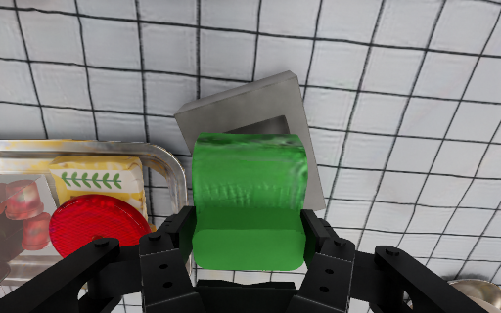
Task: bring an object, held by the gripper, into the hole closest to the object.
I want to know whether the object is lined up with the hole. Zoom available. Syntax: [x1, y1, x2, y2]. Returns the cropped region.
[80, 0, 330, 250]
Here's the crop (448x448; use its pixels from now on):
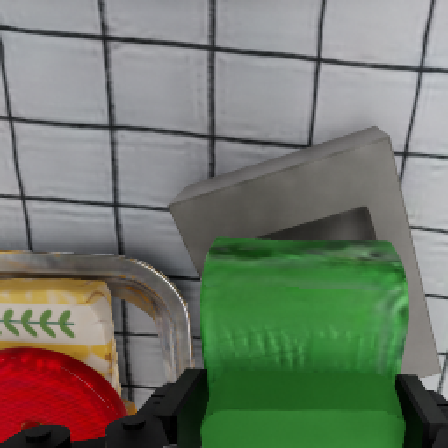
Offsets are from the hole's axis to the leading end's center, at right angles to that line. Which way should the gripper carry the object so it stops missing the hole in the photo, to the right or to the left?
It should carry it to the right.
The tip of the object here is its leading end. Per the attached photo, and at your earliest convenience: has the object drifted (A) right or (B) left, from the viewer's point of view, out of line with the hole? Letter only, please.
B
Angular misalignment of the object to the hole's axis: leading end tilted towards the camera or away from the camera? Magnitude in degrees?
away, 0.9°
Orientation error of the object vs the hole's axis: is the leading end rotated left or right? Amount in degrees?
right, 0.7°
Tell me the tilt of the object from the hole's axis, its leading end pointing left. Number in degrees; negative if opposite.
-0.7
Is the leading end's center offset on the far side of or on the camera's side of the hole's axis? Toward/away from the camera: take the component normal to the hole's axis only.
camera's side
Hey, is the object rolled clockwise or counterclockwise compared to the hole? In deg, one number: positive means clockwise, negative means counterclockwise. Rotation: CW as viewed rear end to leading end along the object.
+18.3
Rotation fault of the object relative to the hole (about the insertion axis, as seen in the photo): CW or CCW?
CW
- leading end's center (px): [301, 314]
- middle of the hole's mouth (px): [314, 291]
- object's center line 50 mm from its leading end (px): [299, 395]
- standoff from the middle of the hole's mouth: 34.9 mm
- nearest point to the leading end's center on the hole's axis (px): [317, 330]
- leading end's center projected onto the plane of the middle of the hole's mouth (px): [300, 278]
